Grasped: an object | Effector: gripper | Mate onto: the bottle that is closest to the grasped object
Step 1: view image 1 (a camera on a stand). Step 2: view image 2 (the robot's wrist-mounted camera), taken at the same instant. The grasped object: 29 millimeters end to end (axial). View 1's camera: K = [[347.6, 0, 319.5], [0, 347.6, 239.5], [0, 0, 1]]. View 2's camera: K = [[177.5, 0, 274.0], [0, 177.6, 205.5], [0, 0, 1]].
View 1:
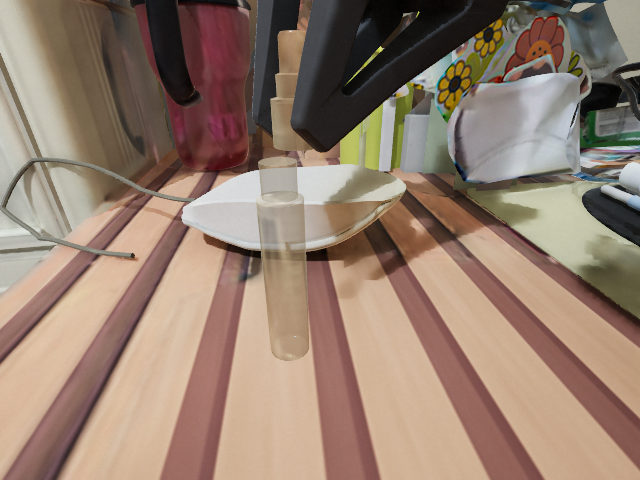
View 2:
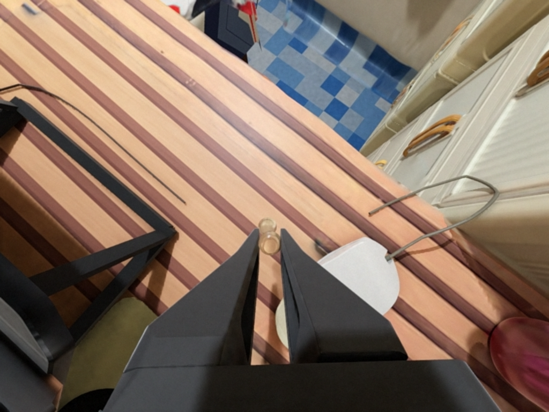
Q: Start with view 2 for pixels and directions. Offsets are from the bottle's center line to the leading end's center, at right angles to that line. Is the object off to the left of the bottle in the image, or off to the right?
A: It's off to the right.

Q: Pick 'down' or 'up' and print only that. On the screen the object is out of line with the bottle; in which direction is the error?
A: down

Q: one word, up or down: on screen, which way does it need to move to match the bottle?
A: up
